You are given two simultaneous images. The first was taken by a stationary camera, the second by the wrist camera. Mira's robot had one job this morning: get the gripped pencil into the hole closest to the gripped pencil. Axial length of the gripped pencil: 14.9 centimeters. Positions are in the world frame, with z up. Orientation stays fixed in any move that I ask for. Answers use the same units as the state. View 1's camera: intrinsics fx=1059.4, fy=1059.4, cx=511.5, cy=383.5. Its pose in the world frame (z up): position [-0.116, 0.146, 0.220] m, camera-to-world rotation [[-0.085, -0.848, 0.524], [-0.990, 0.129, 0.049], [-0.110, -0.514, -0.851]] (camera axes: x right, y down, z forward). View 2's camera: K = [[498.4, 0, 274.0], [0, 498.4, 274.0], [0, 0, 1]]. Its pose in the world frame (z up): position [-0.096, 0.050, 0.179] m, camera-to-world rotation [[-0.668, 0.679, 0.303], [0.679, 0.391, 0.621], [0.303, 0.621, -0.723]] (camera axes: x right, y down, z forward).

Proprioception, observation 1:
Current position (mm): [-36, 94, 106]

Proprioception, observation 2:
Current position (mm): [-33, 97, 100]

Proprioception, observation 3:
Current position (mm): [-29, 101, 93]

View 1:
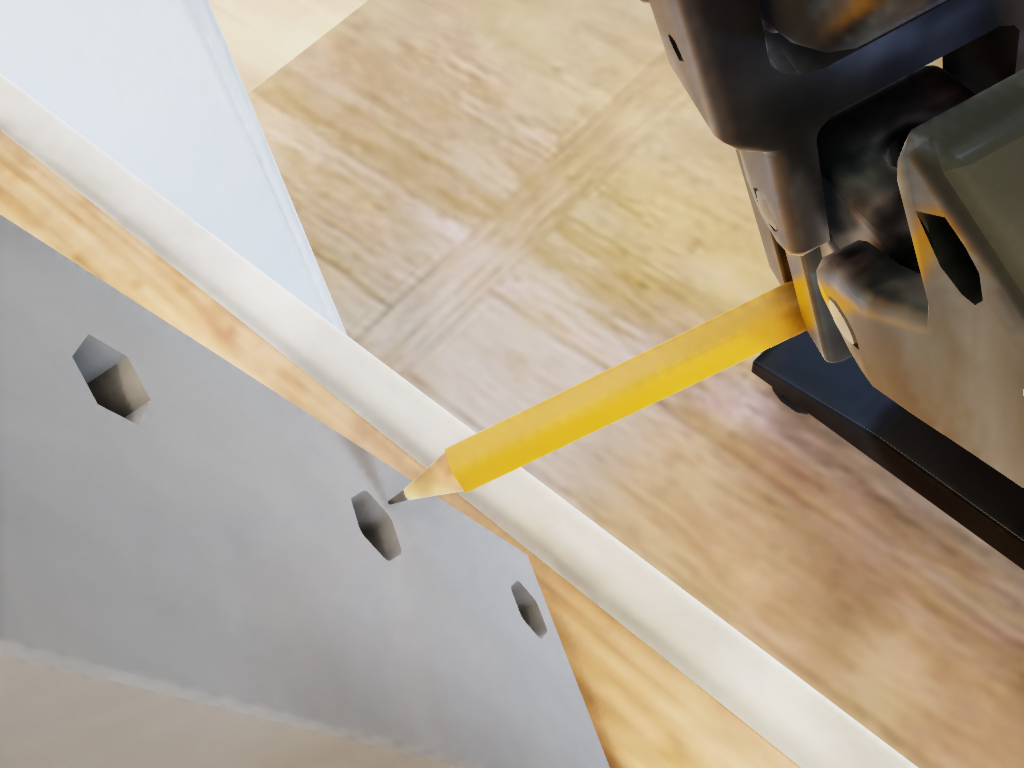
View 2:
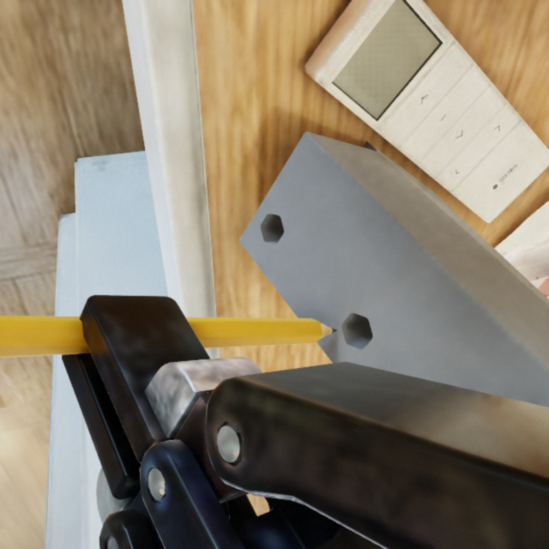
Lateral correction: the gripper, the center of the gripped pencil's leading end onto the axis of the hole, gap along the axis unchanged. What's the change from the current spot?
[-6, 0, 5]
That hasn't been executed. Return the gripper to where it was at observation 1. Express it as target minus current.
[-7, -7, 13]
